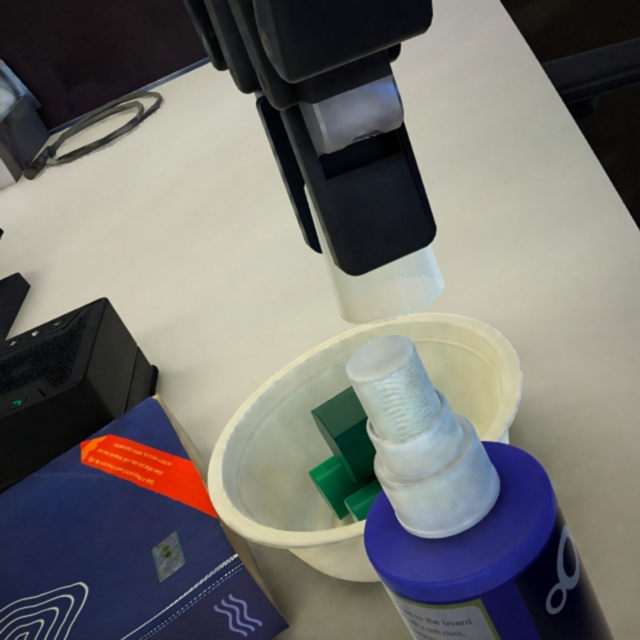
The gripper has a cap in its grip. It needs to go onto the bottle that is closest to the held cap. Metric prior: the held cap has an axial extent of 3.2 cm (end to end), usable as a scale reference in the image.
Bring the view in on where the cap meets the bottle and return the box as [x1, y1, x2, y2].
[310, 200, 540, 430]
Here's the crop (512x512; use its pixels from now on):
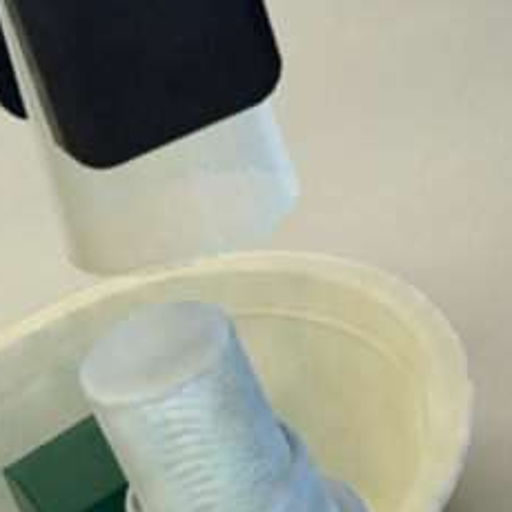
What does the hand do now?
Swing the cap's back end 7° left and 7° toward the camera, pivoting on its leading end. Shift the cap 8.5 mm left. Then push it straight on.
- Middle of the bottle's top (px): (152, 347)
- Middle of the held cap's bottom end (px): (182, 220)
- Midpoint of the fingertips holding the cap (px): (141, 96)
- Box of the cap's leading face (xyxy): [67, 168, 299, 277]
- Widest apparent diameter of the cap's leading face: 240 px
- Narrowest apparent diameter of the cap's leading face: 85 px
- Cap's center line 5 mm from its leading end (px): (168, 176)
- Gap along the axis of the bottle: 11.6 mm
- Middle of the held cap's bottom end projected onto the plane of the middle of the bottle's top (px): (223, 309)
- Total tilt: 10°
